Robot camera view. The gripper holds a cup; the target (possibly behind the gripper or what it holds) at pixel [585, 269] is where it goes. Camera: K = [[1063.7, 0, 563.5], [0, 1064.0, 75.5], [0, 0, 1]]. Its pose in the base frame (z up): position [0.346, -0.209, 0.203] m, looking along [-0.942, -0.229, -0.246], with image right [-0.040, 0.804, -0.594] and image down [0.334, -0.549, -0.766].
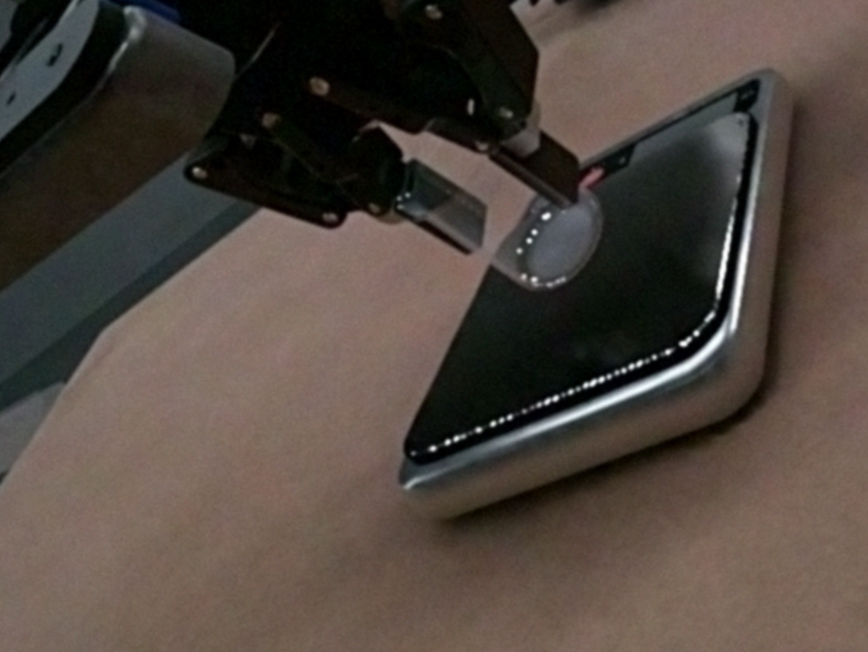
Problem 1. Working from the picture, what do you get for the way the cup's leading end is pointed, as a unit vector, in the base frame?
[-0.30, 0.10, -0.95]
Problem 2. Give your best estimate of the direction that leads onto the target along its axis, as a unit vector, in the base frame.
[0.00, 0.00, -1.00]
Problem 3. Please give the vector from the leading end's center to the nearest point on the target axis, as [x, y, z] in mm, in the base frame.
[0.7, 0.7, 0.0]
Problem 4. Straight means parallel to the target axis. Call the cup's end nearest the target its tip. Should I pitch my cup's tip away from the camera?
No.
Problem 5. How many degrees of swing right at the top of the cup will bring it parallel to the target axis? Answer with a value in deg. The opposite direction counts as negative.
11
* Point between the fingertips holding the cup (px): [523, 208]
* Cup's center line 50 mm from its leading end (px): [470, 174]
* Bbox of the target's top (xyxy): [386, 97, 756, 469]
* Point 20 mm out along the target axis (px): [554, 231]
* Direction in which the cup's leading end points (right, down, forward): [0.66, 0.57, 0.49]
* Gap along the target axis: 14.0 mm
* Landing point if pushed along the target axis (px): [584, 269]
